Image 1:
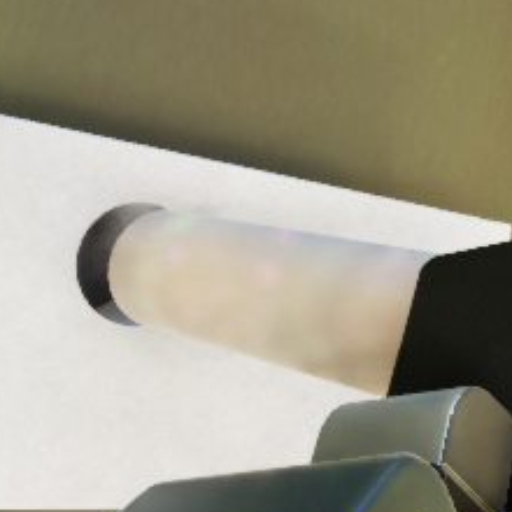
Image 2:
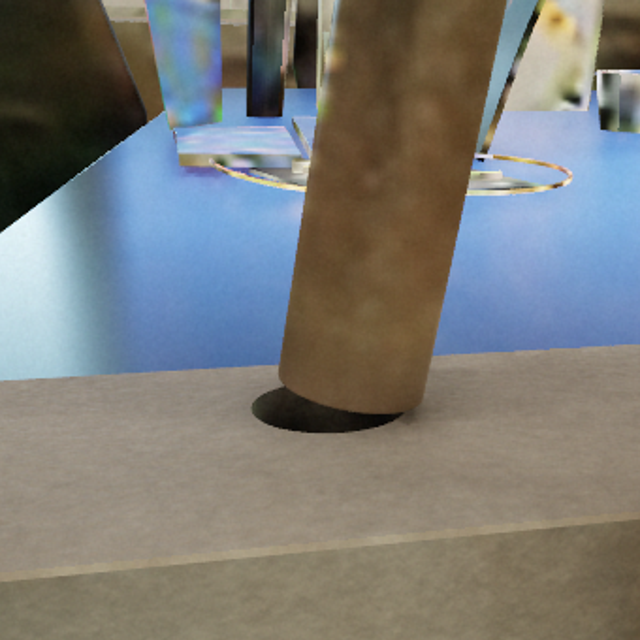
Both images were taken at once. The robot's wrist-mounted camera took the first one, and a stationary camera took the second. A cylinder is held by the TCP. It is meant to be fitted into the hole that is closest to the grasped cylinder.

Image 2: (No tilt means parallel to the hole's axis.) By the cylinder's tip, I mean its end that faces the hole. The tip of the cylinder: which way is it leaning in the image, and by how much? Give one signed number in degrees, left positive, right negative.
10°
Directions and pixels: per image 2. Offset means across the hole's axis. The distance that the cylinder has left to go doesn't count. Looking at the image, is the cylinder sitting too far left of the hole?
No
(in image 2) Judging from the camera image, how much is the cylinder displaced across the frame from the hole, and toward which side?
3.3 mm toward the right
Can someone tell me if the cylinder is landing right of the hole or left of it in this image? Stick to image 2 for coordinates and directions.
It's landing right of it.
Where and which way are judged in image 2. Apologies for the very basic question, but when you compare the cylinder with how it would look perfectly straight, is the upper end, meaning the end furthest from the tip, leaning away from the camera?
No
